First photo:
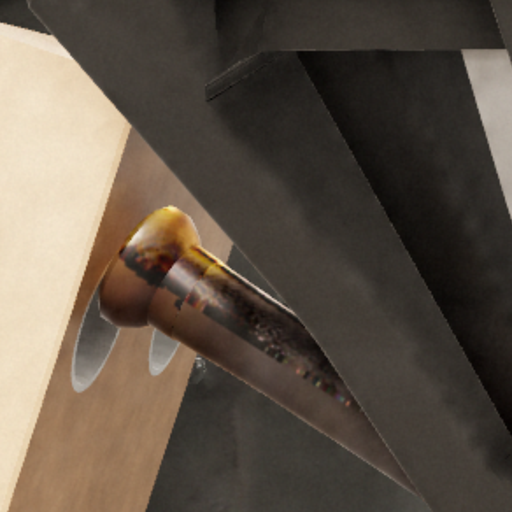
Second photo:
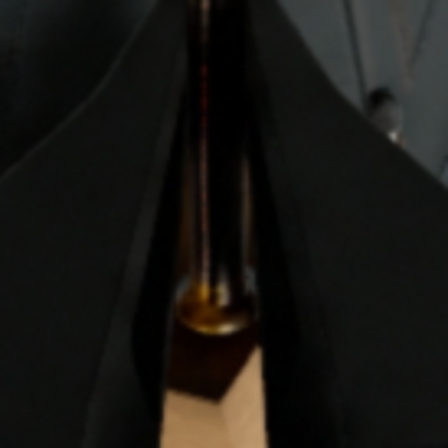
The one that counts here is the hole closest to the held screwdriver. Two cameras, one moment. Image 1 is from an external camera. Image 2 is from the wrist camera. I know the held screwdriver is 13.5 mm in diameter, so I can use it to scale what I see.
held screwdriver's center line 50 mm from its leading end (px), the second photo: [217, 53]
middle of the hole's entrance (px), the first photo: [103, 319]

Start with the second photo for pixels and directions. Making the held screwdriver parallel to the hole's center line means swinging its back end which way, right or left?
left

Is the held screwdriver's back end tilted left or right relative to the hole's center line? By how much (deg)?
right, 11°
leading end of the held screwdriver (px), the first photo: [128, 255]
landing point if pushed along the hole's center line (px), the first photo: [114, 251]

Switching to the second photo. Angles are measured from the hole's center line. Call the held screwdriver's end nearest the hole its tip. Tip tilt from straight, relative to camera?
8° toward the camera.

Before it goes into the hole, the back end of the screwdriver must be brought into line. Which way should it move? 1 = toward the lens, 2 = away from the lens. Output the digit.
1
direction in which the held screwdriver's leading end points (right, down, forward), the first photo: [-0.82, -0.53, 0.19]
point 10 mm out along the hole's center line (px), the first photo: [191, 350]
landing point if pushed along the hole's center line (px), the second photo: [219, 321]

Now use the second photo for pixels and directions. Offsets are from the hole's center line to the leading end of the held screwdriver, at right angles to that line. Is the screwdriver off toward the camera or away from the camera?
toward the camera

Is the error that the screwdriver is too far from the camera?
No
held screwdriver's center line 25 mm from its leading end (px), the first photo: [328, 385]
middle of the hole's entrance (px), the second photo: [218, 289]
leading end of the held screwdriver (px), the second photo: [218, 315]
